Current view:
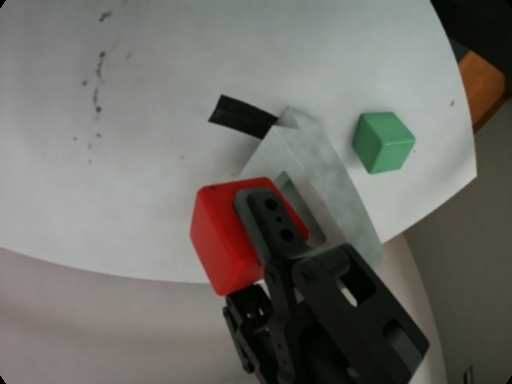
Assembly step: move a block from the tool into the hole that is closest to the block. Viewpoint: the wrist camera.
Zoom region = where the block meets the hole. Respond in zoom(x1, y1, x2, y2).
zoom(160, 90, 370, 300)
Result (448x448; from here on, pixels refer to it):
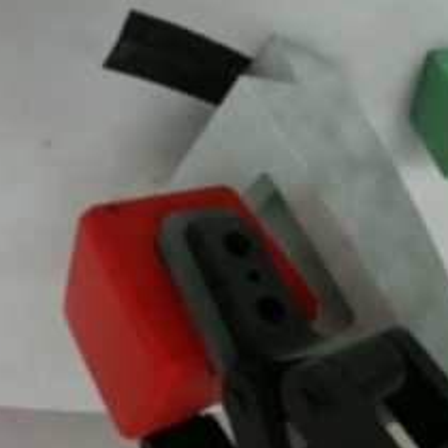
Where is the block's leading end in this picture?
(243,290)
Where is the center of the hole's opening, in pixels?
(259,287)
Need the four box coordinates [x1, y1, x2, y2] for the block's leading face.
[184, 180, 329, 387]
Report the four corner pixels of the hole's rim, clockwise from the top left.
(265,168), (358,321), (251,387), (187,260)
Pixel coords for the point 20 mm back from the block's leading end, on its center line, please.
(189,308)
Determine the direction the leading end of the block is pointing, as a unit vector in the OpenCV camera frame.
[0.81, -0.16, 0.57]
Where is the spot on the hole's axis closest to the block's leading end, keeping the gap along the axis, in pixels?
(243,291)
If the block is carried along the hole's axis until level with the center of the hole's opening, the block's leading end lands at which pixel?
(259,286)
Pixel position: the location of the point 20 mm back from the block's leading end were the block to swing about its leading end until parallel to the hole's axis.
(191,305)
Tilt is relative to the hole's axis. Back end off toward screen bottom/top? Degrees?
Toward screen bottom, 2°
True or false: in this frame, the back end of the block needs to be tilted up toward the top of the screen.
True
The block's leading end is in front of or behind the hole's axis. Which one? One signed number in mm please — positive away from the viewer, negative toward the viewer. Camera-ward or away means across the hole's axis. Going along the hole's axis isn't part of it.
-0.4
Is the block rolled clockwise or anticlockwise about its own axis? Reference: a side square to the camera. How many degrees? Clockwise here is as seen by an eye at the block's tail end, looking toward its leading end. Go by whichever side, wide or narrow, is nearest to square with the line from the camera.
25° anticlockwise
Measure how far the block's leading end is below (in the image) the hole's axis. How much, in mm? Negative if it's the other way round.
-0.1
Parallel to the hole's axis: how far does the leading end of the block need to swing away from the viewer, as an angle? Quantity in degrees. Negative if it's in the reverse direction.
+5
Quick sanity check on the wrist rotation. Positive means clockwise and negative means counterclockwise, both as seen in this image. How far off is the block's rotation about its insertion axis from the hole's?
-8°
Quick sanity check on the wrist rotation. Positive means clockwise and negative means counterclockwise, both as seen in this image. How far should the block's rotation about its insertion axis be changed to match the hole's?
8°
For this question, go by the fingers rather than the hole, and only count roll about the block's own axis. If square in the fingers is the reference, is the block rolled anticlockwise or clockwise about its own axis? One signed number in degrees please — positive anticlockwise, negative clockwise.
+7
